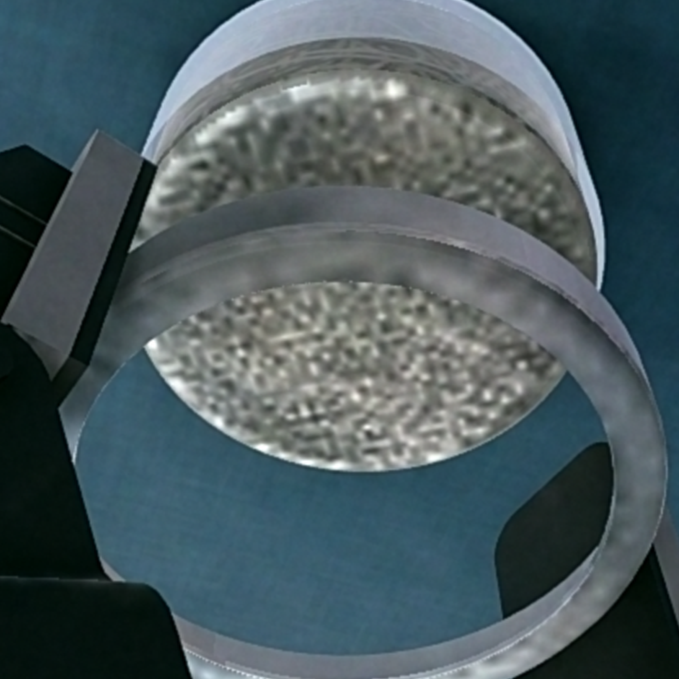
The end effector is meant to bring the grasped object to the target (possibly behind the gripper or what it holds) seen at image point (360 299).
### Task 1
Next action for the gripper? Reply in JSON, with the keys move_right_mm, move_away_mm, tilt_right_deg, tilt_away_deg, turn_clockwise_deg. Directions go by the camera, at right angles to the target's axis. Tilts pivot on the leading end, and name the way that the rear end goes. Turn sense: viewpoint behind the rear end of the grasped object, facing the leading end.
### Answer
{"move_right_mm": 1.0, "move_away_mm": -3.9, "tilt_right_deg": -1, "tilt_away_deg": 0, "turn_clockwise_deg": 0}
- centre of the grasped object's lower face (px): (344, 460)
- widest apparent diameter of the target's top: 475 px
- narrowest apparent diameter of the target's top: 400 px
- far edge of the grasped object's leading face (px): (337, 661)
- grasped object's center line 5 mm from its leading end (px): (344, 493)
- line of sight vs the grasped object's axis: 40.3°
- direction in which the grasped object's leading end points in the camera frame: [-0.01, -0.58, 0.81]
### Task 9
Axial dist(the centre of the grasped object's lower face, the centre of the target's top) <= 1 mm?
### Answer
no
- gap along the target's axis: 24.5 mm
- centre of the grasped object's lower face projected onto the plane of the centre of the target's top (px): (350, 326)
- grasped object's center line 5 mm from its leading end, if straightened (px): (343, 493)
